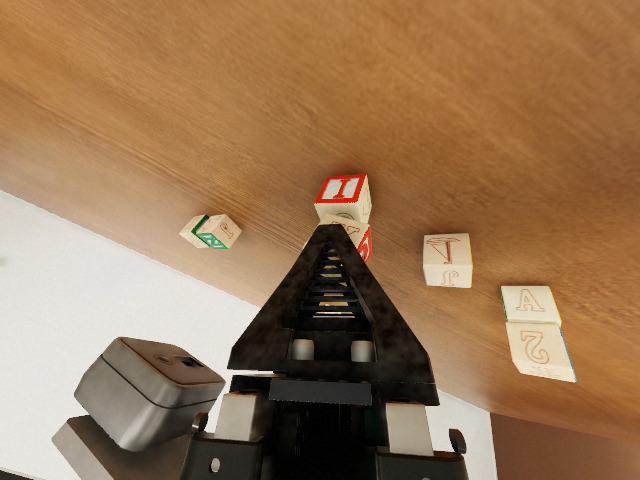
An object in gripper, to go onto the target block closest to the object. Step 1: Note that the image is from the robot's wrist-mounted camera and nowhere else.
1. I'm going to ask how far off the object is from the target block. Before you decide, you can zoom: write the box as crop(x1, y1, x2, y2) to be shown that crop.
crop(280, 180, 410, 310)
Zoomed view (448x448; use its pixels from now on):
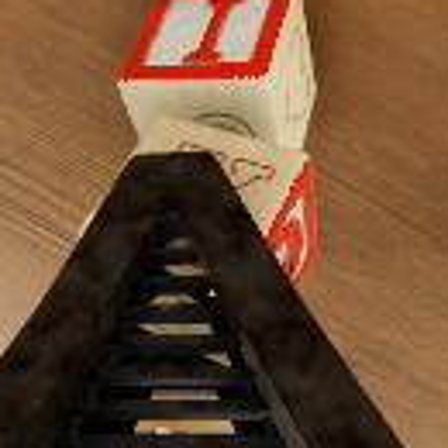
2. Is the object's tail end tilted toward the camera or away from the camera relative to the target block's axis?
Away
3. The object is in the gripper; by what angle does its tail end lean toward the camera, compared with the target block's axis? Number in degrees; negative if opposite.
-8
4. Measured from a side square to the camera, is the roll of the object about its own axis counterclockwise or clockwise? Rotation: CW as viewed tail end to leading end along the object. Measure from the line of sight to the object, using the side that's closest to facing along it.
Counterclockwise
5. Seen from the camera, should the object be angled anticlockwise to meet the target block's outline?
Yes
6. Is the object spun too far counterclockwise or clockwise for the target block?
Clockwise
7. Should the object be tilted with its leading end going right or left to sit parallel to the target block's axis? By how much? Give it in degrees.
11 deg left
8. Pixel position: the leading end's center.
(242, 181)
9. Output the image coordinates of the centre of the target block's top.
(205, 138)
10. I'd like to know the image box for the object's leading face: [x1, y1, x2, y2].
[158, 108, 320, 249]
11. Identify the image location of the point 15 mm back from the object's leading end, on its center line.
(205, 242)
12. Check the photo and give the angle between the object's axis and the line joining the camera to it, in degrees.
59
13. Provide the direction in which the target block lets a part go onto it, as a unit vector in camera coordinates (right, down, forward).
[0.31, -0.76, 0.56]
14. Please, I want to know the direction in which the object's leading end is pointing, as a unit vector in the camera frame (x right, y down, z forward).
[0.50, -0.76, 0.42]
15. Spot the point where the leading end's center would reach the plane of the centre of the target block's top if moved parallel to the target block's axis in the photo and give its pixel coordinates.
(250, 155)
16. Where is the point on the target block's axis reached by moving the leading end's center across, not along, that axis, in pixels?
(195, 163)
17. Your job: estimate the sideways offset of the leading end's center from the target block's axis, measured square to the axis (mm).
9.5
